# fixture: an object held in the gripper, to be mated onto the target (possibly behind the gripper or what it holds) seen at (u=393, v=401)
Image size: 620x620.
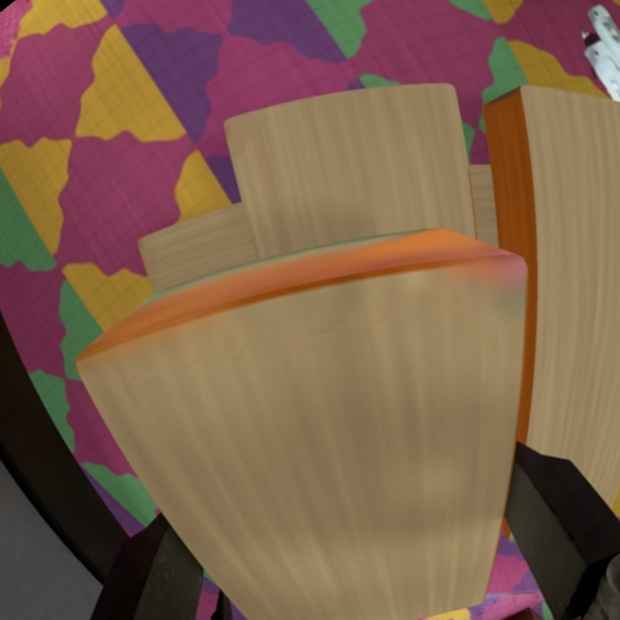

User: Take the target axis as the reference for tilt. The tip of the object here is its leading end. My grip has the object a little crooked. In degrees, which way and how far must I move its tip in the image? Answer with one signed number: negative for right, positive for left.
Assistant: -3°
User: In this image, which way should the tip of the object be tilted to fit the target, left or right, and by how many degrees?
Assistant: Right, 3 degrees
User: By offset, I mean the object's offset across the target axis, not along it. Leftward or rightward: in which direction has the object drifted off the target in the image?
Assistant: Leftward
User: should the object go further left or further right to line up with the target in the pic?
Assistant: further right
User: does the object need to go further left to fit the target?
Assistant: no
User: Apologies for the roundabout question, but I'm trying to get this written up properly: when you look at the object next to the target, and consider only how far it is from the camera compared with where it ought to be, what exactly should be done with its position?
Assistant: Move it farther from the camera
